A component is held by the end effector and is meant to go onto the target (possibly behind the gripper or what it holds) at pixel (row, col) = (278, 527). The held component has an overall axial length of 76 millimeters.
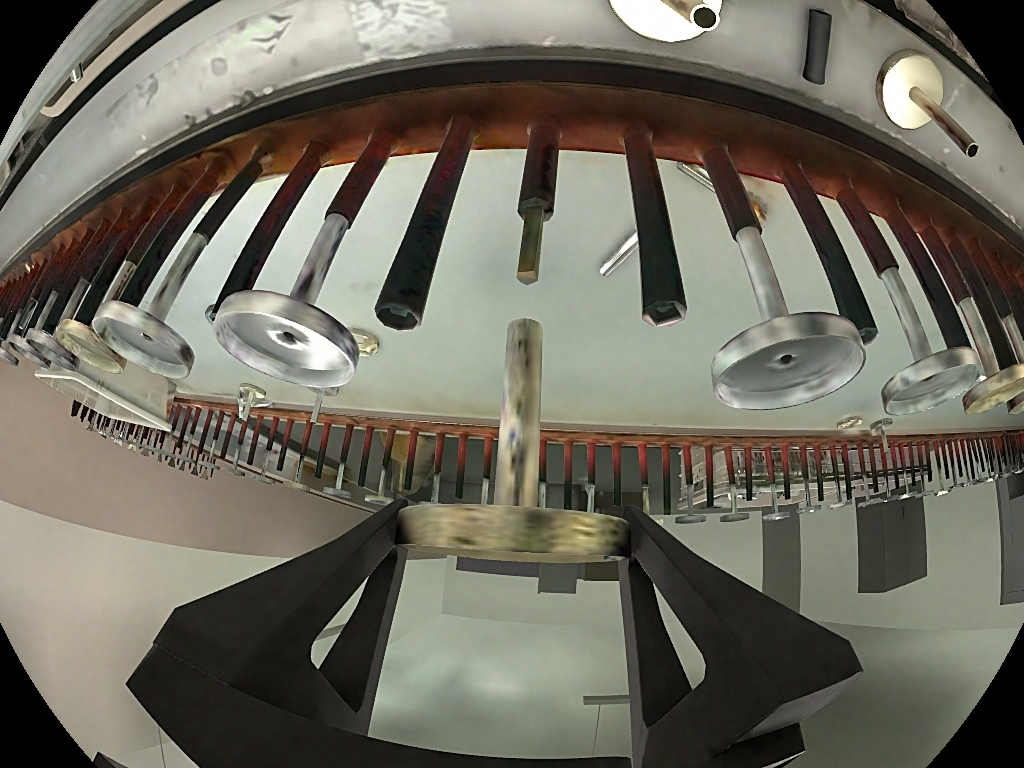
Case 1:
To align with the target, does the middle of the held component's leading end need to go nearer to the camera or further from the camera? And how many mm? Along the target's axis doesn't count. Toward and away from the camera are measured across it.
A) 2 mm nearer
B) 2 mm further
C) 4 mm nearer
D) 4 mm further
A
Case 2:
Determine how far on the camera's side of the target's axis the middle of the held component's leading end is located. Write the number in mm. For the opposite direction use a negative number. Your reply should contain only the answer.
-2
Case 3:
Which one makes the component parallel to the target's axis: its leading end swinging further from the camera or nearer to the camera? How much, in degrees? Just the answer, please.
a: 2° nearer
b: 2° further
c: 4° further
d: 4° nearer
d
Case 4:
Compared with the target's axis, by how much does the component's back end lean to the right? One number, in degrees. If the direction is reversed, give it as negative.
+1
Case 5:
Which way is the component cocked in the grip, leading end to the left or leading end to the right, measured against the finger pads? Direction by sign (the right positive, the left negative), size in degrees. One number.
0
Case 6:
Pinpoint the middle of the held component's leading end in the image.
(525, 329)
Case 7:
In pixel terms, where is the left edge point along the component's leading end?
(507, 328)
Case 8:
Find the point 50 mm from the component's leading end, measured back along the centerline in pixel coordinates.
(517, 468)
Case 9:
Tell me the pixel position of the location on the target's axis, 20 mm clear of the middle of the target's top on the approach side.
(524, 322)
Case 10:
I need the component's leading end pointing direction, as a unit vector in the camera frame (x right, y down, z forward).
[0.06, -0.88, 0.47]
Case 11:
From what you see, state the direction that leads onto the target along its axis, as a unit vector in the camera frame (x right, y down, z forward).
[0.08, -0.91, 0.41]
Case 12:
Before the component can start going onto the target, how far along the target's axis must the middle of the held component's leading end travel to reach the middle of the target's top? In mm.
22 mm
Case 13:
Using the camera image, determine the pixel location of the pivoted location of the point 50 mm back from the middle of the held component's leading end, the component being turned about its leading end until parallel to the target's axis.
(514, 471)
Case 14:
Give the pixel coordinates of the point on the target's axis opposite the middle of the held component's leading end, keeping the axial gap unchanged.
(523, 326)
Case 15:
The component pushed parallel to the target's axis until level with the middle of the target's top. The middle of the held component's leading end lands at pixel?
(528, 281)
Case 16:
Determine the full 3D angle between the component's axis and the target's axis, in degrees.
4°
